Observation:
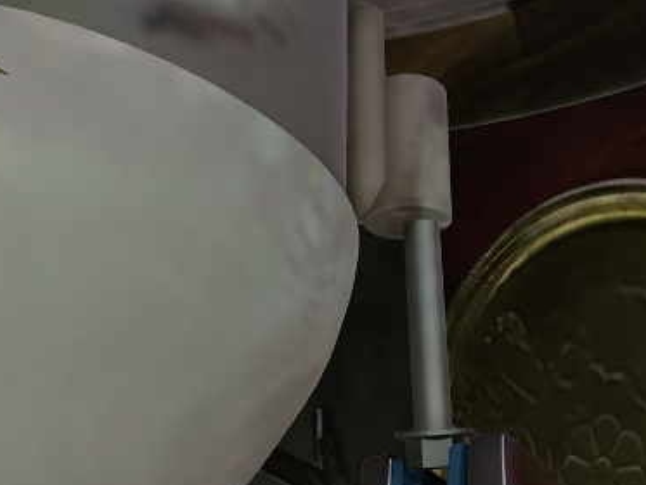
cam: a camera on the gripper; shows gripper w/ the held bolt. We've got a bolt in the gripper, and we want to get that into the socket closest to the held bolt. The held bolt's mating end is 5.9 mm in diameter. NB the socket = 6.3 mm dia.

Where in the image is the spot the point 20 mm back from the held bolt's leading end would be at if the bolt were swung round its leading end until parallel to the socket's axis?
(426, 340)
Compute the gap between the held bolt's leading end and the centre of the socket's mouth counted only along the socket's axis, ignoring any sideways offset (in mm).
0.9
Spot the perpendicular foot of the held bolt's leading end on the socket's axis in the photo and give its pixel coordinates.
(407, 229)
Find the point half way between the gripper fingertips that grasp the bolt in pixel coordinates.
(459, 470)
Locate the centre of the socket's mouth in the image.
(407, 224)
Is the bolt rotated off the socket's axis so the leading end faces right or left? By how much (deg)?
1° left
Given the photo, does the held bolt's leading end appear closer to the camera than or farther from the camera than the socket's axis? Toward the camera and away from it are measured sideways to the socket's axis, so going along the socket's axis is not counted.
Closer
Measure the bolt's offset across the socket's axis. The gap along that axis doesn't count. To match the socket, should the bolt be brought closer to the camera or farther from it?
Farther
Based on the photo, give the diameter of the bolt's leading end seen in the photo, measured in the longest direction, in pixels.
36
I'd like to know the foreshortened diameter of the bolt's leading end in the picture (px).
12
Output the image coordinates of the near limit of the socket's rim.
(407, 216)
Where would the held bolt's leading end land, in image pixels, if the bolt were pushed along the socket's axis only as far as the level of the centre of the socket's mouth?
(420, 217)
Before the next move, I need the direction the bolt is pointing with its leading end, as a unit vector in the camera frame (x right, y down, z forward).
[-0.07, -0.98, 0.21]
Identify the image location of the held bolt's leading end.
(421, 222)
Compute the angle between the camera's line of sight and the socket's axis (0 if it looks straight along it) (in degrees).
67
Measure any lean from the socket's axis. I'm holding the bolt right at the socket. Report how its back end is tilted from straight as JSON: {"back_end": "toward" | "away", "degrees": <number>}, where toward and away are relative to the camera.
{"back_end": "away", "degrees": 4}
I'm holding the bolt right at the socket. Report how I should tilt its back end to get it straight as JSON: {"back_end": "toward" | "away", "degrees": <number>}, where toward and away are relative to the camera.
{"back_end": "toward", "degrees": 4}
